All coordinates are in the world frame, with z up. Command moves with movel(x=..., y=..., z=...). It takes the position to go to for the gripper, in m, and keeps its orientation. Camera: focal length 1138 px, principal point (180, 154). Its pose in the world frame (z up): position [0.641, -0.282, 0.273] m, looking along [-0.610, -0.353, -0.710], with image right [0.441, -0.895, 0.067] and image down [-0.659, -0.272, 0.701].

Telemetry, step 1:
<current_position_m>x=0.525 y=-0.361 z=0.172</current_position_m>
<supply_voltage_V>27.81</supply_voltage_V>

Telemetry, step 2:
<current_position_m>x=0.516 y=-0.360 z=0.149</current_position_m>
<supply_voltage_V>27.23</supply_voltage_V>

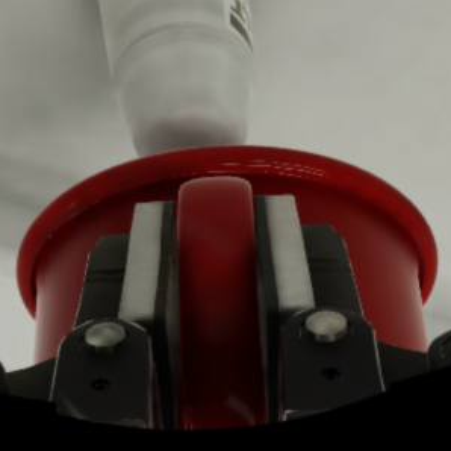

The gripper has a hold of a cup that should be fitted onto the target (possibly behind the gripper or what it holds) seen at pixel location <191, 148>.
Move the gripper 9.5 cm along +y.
movel(x=0.516, y=-0.265, z=0.149)

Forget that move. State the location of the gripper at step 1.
x=0.525 y=-0.361 z=0.172

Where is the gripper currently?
x=0.516 y=-0.360 z=0.149

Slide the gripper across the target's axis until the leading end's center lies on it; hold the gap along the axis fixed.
movel(x=0.517, y=-0.354, z=0.149)
